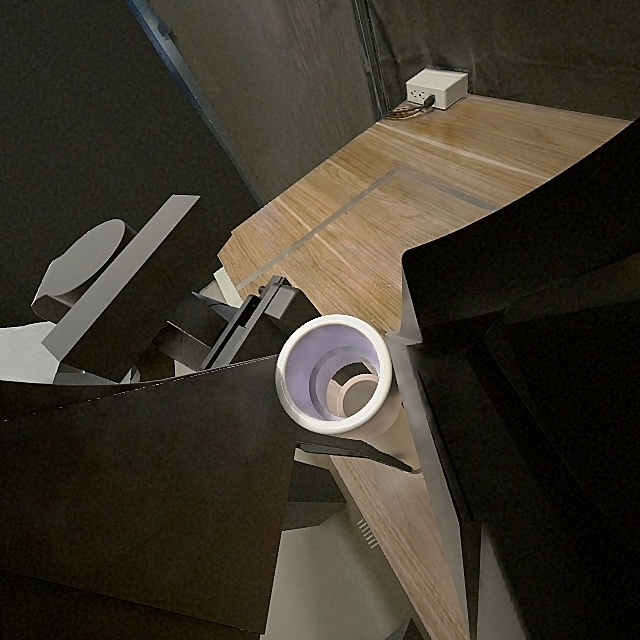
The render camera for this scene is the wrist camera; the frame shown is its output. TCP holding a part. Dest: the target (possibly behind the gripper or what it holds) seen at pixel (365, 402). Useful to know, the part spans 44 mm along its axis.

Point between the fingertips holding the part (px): (340,353)
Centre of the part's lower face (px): (359,395)
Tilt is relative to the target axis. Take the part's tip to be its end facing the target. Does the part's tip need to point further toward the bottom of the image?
Yes
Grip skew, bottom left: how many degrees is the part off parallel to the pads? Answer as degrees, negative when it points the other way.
0
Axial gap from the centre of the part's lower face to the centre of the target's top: 0.0114 m
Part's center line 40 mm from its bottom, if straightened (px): (323,355)
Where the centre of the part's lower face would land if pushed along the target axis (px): (365,403)
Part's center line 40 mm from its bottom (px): (333,372)
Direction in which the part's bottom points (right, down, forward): [0.30, 0.39, 0.87]
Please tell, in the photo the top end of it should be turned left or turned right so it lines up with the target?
left
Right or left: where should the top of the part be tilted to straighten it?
left
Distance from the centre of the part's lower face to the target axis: 0.0003 m
